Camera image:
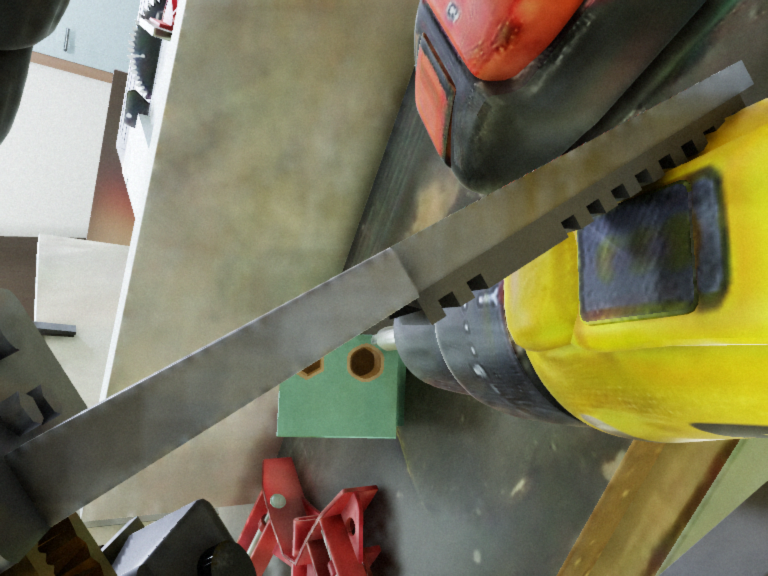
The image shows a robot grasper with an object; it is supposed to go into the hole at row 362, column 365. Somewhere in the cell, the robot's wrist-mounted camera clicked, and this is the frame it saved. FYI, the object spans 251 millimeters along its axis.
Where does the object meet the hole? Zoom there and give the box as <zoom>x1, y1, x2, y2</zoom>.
<zoom>300, 280, 440, 420</zoom>
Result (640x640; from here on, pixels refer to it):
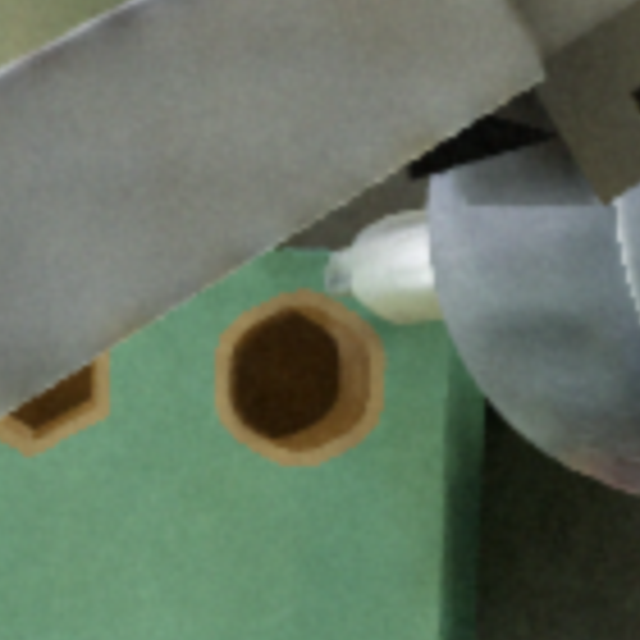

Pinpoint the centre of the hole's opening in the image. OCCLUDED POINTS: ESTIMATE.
[300, 378]

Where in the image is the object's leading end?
[330, 278]

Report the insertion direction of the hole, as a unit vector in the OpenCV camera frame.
[-0.12, 0.11, 0.99]

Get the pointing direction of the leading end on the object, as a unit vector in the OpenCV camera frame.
[-0.35, 0.14, 0.93]

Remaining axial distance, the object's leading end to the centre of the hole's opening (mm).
Can't tell exactly when looking along the axis: roughly 0 to 23 mm. A side view would settle it.

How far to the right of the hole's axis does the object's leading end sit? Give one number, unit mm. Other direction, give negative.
+2.6

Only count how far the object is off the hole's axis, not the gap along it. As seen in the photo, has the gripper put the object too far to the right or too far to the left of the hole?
It has put it too far to the right.

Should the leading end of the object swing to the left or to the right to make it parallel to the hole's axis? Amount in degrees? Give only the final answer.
13 deg right

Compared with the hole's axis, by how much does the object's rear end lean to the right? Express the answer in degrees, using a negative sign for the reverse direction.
+13

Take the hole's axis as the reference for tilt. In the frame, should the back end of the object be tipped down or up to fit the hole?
down

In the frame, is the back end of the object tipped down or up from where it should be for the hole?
up

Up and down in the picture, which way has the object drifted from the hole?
Up

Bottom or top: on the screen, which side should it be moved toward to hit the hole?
bottom
